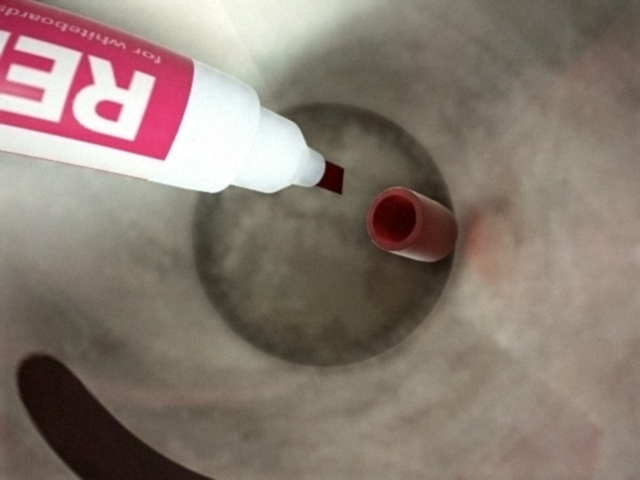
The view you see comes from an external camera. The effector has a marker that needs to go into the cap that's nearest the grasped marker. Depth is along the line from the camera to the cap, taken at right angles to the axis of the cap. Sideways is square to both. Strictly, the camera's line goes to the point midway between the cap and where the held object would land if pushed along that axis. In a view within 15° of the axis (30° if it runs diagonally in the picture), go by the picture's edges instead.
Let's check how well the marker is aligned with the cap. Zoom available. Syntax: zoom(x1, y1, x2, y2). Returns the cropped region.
zoom(160, 0, 490, 330)
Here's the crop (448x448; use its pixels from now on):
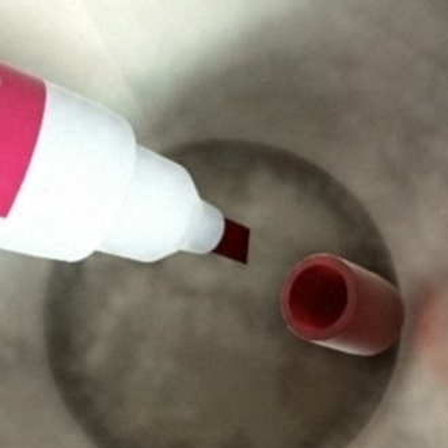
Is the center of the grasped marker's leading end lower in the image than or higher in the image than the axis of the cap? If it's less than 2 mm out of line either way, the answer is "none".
higher
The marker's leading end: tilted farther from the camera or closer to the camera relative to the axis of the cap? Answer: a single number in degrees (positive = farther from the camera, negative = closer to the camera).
-2.1
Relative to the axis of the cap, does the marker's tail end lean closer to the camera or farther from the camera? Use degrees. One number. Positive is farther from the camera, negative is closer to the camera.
+2.1
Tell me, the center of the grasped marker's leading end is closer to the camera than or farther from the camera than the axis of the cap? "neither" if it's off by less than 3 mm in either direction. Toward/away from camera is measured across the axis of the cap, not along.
neither
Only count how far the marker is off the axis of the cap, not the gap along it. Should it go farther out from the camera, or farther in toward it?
Farther out from the camera, 0.9 mm.
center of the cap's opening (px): [317, 296]
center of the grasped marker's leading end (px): [242, 249]
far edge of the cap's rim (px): [291, 286]
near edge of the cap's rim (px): [345, 308]
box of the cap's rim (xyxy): [288, 264, 347, 330]
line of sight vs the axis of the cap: 29.6°
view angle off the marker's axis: 42.7°
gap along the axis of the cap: 25.5 mm
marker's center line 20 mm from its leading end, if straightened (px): [127, 205]
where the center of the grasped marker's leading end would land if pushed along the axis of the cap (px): [326, 284]
